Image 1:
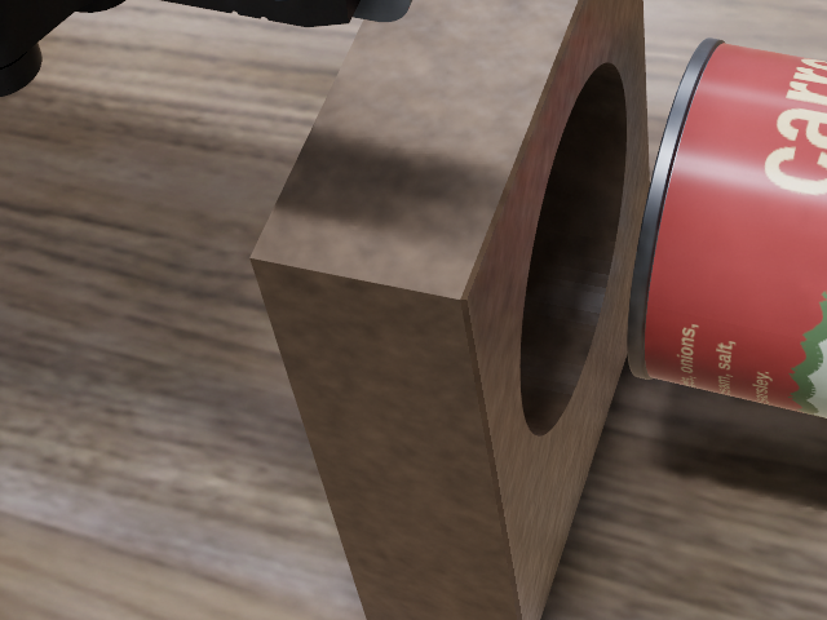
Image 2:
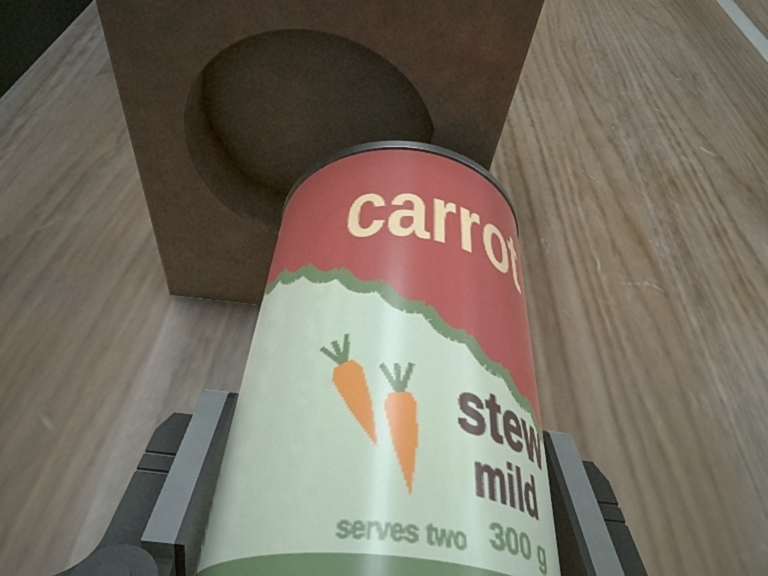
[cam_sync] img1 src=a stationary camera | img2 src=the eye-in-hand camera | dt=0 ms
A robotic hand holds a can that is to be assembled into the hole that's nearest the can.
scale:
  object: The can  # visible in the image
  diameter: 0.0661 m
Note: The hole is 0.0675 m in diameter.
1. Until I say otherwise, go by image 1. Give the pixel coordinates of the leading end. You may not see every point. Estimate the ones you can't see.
(673, 208)

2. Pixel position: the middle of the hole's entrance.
(577, 251)

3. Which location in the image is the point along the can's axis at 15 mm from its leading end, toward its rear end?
(750, 224)

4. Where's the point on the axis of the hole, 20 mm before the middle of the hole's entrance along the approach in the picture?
(687, 271)

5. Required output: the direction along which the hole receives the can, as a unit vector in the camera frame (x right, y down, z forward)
[-0.94, -0.19, 0.29]

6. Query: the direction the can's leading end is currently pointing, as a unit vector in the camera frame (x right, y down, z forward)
[-0.94, -0.22, 0.27]

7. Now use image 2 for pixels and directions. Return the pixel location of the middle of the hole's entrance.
(311, 153)

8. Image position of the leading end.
(398, 237)

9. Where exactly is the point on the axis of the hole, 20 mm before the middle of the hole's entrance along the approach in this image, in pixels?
(300, 201)

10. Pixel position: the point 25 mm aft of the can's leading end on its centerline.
(394, 306)

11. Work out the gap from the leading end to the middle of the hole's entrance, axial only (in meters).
0.0105

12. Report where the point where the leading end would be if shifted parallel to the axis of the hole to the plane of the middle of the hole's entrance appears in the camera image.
(399, 212)

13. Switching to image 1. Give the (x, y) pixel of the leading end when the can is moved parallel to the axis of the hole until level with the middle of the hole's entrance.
(619, 199)

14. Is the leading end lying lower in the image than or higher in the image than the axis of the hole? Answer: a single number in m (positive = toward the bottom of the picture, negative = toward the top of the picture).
-0.0109

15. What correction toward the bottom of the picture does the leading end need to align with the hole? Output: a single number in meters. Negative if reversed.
0.0109

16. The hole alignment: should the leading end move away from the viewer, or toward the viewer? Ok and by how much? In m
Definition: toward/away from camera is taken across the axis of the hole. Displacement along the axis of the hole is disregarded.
0.0295 m toward

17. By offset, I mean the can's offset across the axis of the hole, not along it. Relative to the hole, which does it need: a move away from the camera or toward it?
toward

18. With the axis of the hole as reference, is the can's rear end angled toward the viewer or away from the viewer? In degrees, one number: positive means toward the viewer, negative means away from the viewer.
-1

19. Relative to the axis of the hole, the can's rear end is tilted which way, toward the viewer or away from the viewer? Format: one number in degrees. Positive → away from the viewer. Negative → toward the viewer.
1

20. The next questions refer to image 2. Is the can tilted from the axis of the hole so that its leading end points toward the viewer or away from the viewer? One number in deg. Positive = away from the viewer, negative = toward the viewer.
-2
